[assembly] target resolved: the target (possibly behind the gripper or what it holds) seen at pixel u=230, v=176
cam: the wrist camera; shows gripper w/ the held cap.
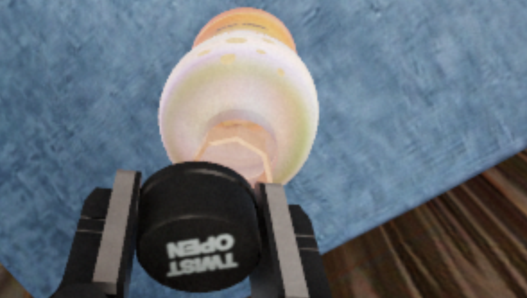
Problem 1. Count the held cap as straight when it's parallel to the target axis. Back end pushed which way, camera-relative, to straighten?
Toward the camera.

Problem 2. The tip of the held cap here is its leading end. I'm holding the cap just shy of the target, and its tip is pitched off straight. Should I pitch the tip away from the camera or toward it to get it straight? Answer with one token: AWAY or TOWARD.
AWAY

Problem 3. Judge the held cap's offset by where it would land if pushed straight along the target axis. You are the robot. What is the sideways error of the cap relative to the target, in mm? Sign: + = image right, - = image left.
-8 mm

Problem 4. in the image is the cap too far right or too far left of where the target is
too far left

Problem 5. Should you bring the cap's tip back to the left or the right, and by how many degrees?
The right, 10°

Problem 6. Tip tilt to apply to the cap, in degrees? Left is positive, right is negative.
-10°

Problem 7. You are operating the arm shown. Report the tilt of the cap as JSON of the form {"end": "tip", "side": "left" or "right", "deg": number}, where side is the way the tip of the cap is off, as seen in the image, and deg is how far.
{"end": "tip", "side": "left", "deg": 10}
